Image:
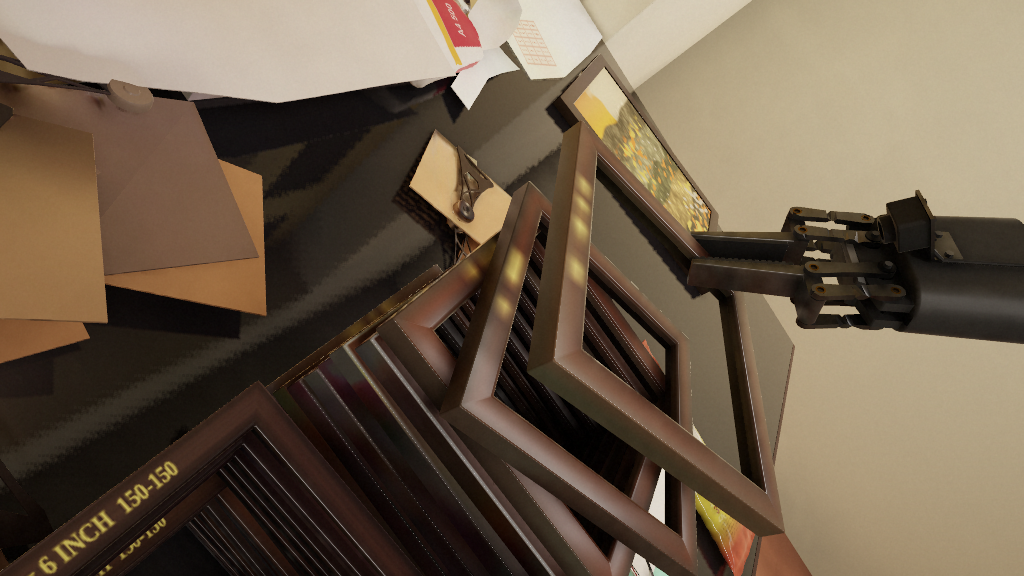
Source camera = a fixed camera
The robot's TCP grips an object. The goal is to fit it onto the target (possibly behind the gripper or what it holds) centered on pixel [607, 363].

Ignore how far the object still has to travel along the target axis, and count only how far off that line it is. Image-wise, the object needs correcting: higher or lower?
Lower
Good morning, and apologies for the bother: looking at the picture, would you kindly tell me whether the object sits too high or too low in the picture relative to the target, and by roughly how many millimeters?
Too high, by 9 mm
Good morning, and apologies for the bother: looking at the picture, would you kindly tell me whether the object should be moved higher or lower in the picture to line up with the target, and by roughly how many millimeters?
Lower, by 9 mm
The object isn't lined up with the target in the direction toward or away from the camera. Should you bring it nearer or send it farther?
Nearer
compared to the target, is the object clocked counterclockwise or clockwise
counterclockwise
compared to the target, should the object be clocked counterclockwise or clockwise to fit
clockwise
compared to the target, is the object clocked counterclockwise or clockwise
counterclockwise
